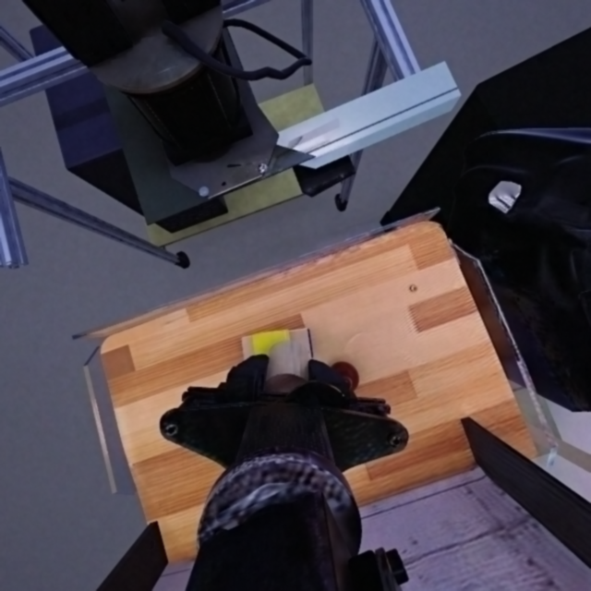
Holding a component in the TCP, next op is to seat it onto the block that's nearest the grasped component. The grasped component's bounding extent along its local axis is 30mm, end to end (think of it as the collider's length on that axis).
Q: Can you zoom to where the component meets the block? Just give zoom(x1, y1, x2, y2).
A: zoom(220, 270, 360, 410)
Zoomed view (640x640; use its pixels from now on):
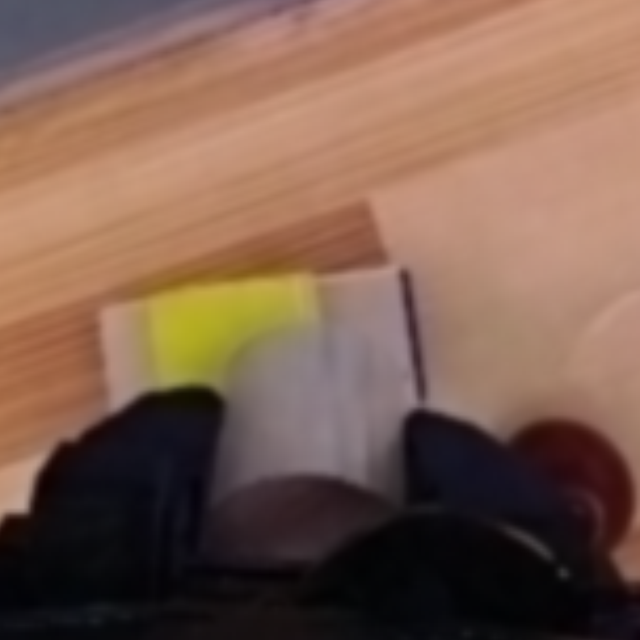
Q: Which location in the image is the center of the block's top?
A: (232, 371)
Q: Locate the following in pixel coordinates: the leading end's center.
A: (312, 394)
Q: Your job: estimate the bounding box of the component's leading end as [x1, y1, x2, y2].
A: [216, 319, 408, 463]
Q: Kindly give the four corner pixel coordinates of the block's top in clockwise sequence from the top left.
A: (141, 297), (301, 275), (324, 447), (162, 468)
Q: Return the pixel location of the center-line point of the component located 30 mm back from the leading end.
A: (304, 552)
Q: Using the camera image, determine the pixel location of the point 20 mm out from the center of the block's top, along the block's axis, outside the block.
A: (211, 386)
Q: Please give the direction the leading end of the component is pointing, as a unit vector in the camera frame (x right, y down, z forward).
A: [0.01, -0.50, 0.87]
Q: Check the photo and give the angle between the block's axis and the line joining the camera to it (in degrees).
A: 11°
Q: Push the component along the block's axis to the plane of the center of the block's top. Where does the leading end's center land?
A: (325, 375)
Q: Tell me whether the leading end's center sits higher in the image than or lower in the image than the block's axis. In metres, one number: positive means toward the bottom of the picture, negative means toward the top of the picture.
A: 0.001
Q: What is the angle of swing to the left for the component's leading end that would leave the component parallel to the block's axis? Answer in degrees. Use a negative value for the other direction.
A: -2
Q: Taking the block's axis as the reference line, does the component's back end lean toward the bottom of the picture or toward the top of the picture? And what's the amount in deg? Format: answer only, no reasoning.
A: Down, 35°
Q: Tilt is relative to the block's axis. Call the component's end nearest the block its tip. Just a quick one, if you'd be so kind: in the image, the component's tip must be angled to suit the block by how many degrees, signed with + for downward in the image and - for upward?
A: +35°
